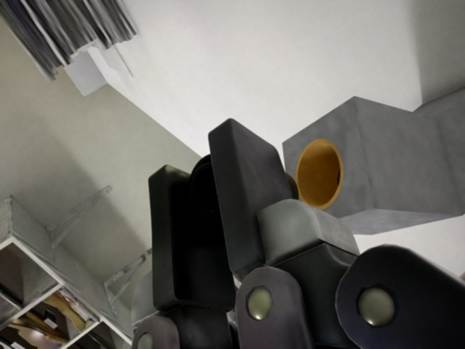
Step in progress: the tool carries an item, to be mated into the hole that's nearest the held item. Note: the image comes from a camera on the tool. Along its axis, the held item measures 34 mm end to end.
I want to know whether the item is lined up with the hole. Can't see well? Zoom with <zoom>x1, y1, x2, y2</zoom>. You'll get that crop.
<zoom>130, 10, 420, 300</zoom>
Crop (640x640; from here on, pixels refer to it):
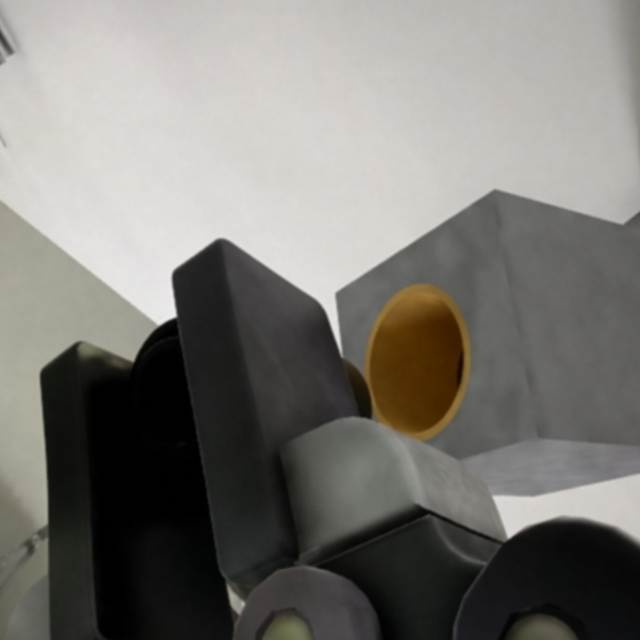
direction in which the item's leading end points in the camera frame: [0.62, 0.09, 0.78]
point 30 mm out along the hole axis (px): (251, 341)
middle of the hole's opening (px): (413, 362)
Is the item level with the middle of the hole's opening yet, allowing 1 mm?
no
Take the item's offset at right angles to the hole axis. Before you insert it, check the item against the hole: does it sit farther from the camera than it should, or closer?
Closer
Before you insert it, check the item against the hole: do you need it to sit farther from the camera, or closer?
Farther
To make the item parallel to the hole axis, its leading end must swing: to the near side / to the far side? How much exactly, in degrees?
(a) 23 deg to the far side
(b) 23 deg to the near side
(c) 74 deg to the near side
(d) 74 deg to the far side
b
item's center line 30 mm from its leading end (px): (192, 397)
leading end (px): (324, 409)
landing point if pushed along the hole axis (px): (411, 417)
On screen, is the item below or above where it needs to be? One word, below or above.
below
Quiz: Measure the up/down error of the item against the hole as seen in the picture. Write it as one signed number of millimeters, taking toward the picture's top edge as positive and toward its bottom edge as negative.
-9 mm
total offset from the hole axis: 9 mm
